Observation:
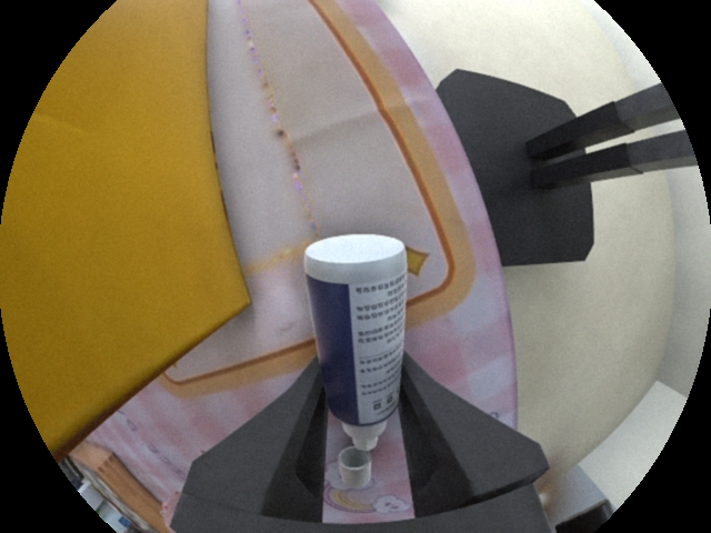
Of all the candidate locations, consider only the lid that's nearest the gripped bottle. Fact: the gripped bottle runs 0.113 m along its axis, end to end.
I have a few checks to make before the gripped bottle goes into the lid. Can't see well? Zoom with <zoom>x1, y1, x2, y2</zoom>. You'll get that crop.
<zoom>300, 350, 450, 500</zoom>
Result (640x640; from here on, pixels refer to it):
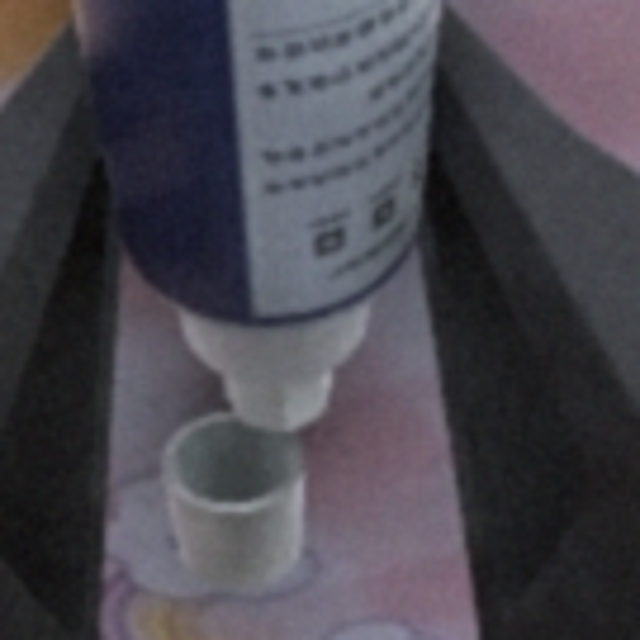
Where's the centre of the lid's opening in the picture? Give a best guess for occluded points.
[233, 460]
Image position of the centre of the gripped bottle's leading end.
[279, 389]
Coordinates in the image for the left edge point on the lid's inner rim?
[172, 462]
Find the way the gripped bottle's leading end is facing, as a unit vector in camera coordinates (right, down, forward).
[0.05, 0.93, 0.36]
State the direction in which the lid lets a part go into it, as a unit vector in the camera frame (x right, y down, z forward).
[0.05, 0.99, 0.13]
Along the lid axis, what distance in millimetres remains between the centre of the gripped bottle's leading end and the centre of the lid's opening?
5 mm
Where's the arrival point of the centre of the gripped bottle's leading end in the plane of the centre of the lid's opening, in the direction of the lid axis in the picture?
[280, 411]
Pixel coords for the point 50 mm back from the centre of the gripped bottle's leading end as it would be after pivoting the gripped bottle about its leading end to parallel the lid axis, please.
[266, 89]
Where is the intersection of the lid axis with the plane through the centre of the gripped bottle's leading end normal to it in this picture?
[231, 439]
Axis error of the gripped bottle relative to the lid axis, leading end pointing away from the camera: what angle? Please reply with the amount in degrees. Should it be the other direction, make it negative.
13.9
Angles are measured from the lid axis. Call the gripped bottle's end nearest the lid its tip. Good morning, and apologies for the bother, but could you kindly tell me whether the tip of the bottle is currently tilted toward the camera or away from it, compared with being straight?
Away
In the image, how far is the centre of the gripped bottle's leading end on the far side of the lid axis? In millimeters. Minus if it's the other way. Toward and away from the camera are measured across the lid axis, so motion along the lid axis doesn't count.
9
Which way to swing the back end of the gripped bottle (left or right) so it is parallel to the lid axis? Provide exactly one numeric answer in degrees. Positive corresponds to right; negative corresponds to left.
0.8
